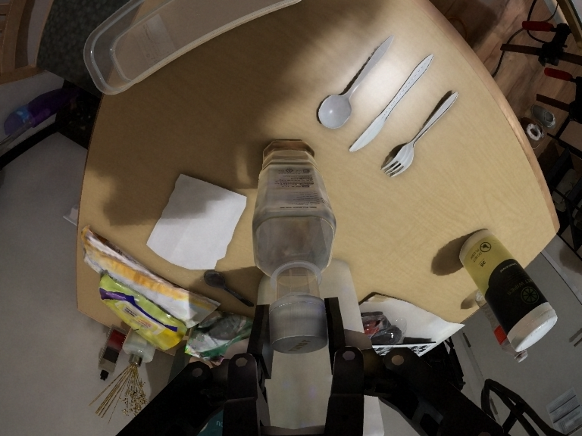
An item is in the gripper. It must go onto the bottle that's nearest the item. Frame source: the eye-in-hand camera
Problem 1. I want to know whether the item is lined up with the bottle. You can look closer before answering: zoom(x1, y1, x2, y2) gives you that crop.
zoom(250, 260, 350, 360)
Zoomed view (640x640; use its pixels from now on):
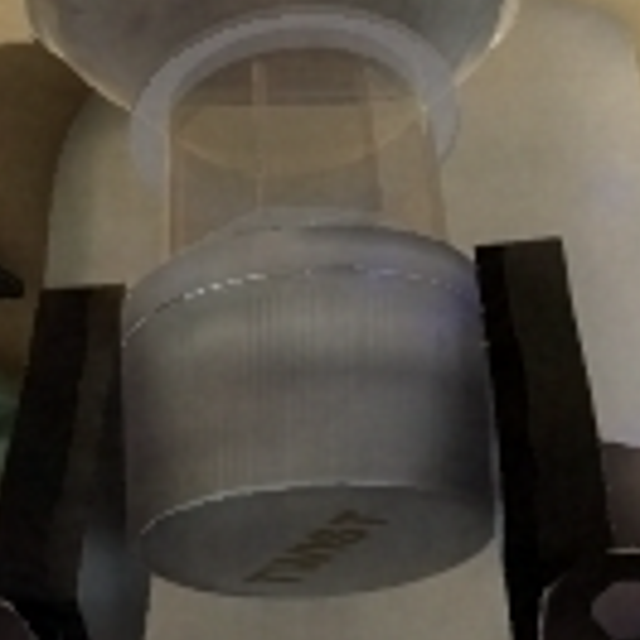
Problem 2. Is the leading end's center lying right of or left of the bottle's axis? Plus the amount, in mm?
Left, 0.2 mm
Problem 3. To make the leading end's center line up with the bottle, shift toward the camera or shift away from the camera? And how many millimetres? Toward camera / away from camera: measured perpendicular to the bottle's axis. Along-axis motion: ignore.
Away, 3.5 mm
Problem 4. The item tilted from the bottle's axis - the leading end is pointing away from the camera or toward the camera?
Toward
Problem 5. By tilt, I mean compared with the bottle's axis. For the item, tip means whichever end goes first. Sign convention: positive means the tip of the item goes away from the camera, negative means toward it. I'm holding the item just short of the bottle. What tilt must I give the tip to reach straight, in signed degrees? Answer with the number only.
10
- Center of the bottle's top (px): [305, 296]
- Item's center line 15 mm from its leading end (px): [313, 474]
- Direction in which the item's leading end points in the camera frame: [-0.04, -0.69, 0.73]
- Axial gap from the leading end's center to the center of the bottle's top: 4.7 mm
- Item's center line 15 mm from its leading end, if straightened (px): [312, 461]
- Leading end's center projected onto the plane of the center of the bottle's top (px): [301, 272]
